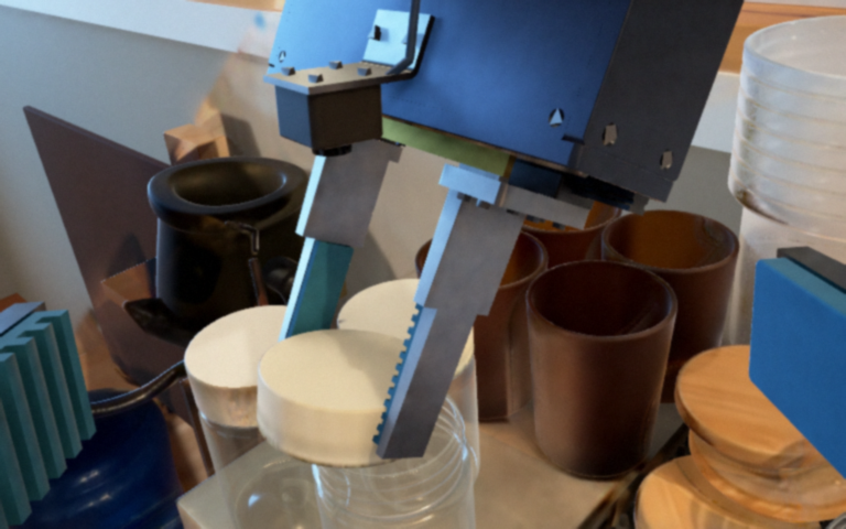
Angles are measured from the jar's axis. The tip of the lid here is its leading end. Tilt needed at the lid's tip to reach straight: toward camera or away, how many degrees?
Away, 10°

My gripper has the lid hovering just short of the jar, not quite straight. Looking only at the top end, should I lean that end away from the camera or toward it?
Toward the camera.

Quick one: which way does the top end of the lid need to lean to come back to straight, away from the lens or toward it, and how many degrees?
Toward the lens, 10°

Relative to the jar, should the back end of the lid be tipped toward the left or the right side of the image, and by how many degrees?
Toward the left side, 11 degrees

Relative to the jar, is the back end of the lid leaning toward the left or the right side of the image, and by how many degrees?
Toward the right side, 11 degrees

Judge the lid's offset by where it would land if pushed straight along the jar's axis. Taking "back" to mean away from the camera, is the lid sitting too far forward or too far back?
too far forward

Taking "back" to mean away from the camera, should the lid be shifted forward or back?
back

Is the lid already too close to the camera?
Yes

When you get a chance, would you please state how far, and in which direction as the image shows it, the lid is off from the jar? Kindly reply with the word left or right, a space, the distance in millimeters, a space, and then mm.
left 14.2 mm

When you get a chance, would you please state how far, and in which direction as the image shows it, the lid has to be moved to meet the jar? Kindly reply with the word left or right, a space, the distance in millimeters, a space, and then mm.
right 14.2 mm
